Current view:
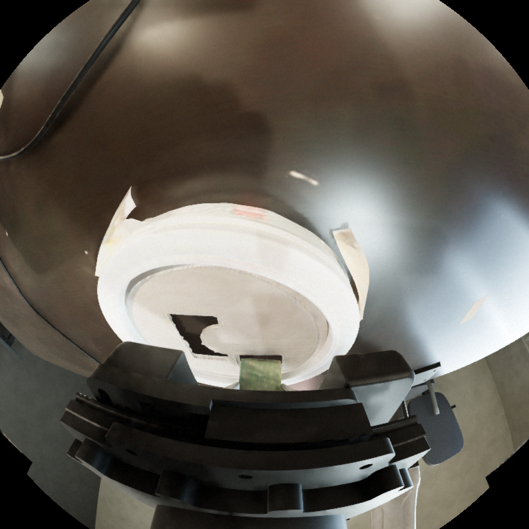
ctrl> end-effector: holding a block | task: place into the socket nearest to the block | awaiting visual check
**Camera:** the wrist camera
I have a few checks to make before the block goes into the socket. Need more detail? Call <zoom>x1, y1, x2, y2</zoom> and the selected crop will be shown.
<zoom>200, 320, 300, 420</zoom>
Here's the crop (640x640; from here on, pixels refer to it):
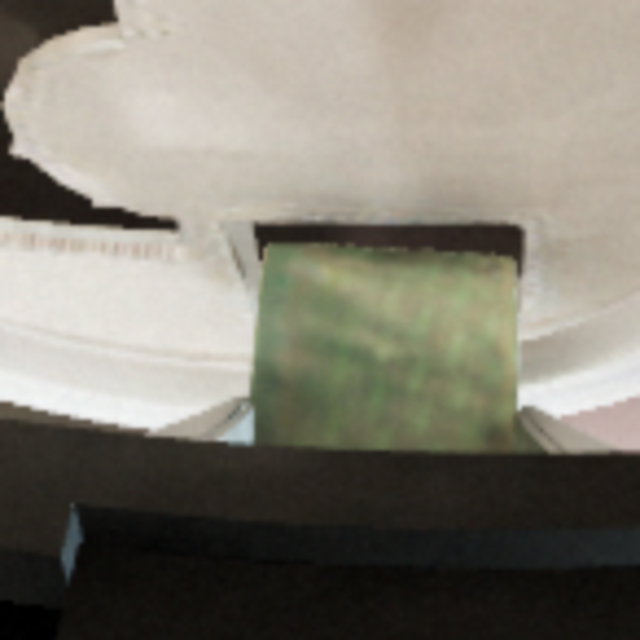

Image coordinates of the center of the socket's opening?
(382, 283)

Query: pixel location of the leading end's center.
(384, 295)

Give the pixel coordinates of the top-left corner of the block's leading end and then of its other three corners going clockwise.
(262, 236), (518, 250), (490, 343), (268, 331)

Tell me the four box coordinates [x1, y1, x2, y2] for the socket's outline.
[217, 220, 526, 332]

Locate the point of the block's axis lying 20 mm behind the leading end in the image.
(378, 443)

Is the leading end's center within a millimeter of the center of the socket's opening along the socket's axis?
No

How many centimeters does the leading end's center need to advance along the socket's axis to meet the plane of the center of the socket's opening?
0.34 cm

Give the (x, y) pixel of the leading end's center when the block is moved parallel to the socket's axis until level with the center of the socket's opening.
(386, 271)

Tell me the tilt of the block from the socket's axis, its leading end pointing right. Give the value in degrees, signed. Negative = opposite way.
0.1

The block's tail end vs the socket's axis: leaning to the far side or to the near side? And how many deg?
Near side, 0.3 deg

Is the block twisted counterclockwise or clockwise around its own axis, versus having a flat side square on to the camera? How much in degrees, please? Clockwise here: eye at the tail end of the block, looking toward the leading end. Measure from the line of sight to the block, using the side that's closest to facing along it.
Clockwise, 1.7 deg

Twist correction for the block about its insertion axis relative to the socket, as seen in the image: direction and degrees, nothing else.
counterclockwise 7.1°

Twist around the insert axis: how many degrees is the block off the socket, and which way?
7.1°, clockwise

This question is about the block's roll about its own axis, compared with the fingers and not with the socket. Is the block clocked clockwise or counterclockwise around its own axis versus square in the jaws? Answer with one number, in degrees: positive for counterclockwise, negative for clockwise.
-2.4

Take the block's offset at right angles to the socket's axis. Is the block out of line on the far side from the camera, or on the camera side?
On the camera side, 3.7 mm.

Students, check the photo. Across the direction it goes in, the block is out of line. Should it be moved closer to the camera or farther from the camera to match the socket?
Farther
